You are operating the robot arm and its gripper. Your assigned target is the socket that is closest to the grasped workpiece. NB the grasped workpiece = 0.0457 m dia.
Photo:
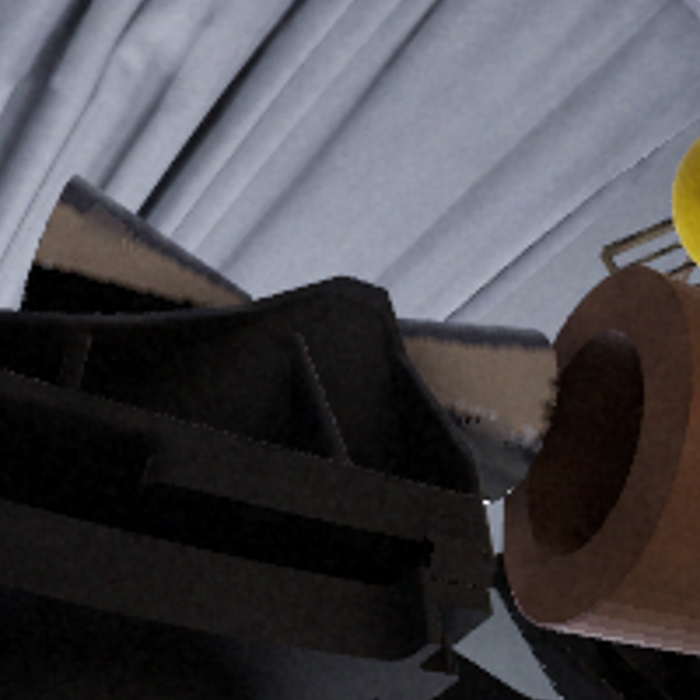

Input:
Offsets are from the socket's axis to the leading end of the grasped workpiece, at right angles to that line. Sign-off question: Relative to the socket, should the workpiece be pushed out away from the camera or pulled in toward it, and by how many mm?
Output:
In toward the camera, 29.2 mm

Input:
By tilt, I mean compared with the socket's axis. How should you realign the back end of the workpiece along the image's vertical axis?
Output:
Tilt it down

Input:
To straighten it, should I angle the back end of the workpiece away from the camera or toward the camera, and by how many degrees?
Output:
Away from the camera, 9 degrees

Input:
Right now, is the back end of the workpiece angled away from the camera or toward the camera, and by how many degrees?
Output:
Toward the camera, 9 degrees

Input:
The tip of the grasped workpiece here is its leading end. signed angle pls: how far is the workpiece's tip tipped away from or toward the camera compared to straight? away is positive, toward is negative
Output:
+9°
